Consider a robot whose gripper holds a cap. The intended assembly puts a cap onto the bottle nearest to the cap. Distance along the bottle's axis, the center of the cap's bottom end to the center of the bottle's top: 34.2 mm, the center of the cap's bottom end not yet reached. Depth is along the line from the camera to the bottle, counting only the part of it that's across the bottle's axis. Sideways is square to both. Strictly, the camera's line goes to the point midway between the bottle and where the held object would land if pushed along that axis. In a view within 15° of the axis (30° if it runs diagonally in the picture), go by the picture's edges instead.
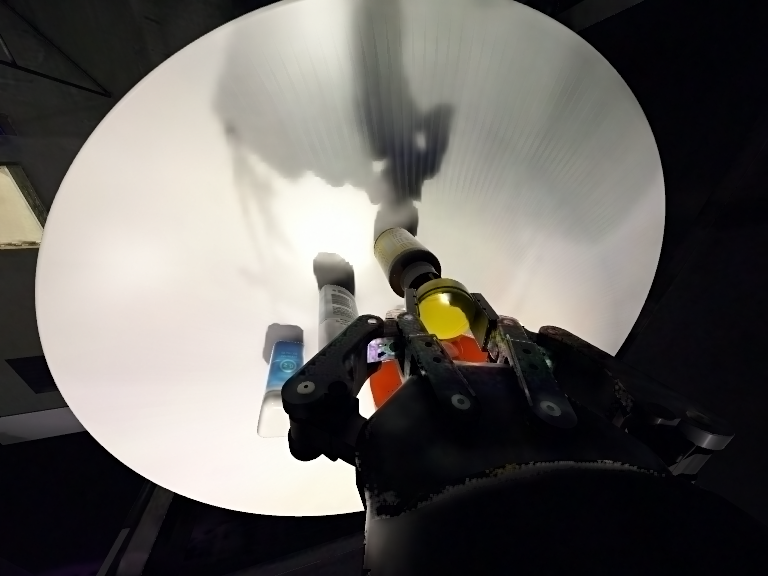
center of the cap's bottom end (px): (440, 303)
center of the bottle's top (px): (426, 289)
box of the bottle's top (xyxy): [407, 271, 443, 305]
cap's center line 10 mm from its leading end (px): (443, 312)
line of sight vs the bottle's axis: 37°
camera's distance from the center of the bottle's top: 20.4 cm
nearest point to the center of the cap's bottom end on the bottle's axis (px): (444, 312)
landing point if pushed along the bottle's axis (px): (423, 281)
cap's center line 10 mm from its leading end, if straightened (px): (447, 311)

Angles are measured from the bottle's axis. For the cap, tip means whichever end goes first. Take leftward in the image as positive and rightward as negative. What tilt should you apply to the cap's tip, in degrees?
13°

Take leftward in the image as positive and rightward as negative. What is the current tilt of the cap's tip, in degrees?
-13°

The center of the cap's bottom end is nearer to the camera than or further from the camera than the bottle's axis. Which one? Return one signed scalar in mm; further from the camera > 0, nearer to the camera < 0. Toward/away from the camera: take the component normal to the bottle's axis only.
-8.1

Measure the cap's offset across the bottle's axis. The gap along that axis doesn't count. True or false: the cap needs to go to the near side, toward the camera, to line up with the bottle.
False
